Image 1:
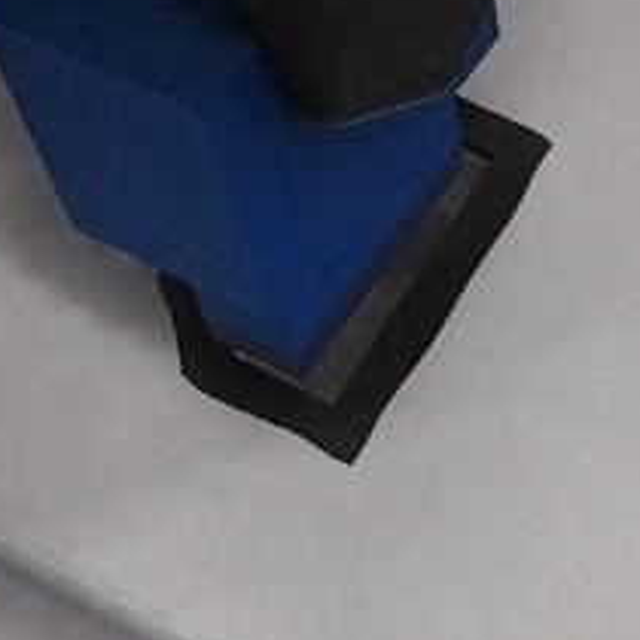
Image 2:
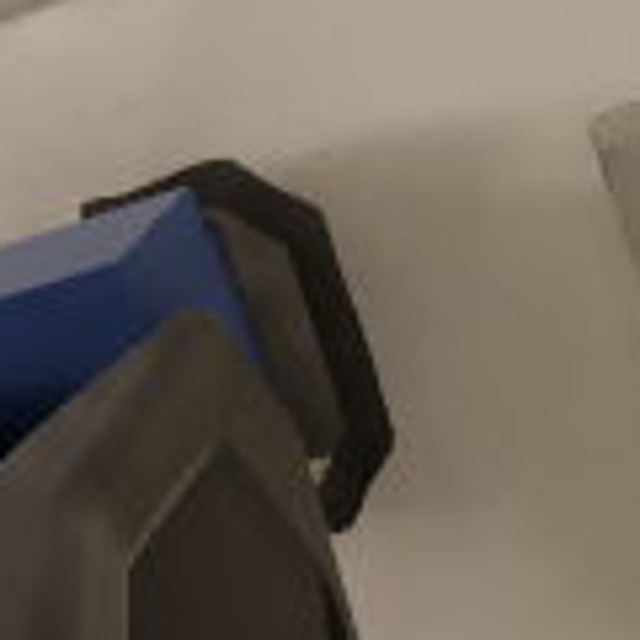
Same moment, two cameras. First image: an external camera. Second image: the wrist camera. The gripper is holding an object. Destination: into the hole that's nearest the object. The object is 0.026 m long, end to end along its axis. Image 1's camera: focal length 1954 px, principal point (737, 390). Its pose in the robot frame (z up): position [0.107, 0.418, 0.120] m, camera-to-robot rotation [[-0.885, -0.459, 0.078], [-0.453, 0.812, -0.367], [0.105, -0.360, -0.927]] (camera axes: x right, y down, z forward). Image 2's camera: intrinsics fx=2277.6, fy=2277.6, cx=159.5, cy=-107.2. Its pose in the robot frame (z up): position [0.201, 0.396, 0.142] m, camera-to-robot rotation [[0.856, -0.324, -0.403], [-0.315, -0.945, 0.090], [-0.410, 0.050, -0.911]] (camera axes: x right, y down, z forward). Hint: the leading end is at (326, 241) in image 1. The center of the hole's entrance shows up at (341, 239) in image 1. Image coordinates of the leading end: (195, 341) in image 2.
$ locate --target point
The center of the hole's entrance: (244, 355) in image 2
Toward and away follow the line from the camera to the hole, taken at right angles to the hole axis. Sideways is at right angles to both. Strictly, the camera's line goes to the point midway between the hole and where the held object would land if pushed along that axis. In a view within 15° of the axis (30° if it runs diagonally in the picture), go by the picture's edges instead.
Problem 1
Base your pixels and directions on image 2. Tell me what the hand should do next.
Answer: Swing the object's rear end 8 degrees up in the image and 7 degrees away from the camera, pivoting on its leading end. Move the object 2.2 mm down in the image. Then slide it straight in.

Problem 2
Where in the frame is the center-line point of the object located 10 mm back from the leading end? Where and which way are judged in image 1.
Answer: (295, 130)

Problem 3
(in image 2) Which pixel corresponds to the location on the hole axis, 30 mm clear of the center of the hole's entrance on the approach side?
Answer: (15, 499)

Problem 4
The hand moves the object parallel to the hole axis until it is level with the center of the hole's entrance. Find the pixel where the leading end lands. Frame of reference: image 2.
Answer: (223, 325)

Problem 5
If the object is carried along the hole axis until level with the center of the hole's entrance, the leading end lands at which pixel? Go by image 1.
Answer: (333, 273)

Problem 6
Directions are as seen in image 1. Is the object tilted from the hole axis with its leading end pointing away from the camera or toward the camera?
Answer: toward

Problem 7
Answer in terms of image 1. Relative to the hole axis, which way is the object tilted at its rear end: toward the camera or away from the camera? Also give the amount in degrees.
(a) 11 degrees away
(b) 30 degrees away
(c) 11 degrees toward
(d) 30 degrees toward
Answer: a
